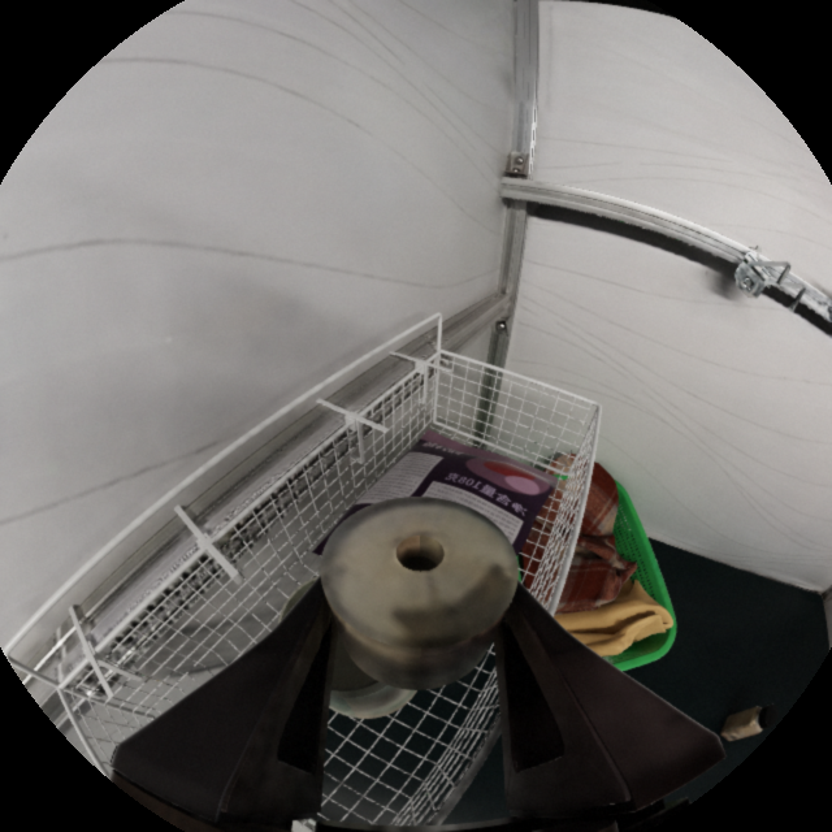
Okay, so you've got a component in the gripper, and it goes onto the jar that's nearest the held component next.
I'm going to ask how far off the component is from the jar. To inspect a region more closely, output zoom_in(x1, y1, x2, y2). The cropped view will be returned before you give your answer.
zoom_in(220, 422, 630, 832)
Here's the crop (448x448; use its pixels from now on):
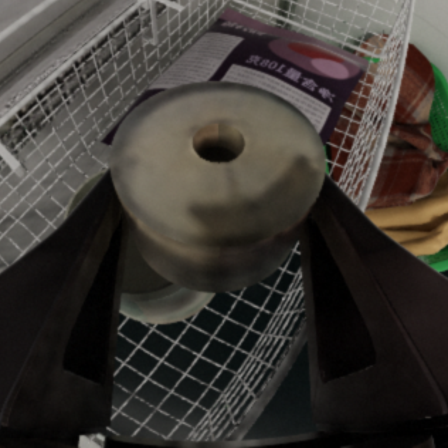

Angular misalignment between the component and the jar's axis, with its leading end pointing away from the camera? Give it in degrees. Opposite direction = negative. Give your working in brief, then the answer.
Leading end at (214,217)
30 mm back along its center line: (217,158)
If it were straight, that would be at (218,180)
The difference has a component of 22.1 px away from the camera
At about 3.81 px/mm, that's 22.1 / 3.81 = 5.8 mm
Its top leans asin(5.8 / 30) = 11° that way, so its leading end points towards the camera
Final answer: -11

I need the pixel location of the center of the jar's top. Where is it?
(132,225)

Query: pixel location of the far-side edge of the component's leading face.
(192,157)

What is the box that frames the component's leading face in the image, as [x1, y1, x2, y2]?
[131, 155, 297, 292]

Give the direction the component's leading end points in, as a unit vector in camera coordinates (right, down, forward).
[-0.02, 0.90, 0.43]

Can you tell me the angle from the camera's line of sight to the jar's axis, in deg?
18°

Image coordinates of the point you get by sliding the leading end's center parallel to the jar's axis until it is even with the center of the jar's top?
(214,222)

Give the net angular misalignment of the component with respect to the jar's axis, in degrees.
12°
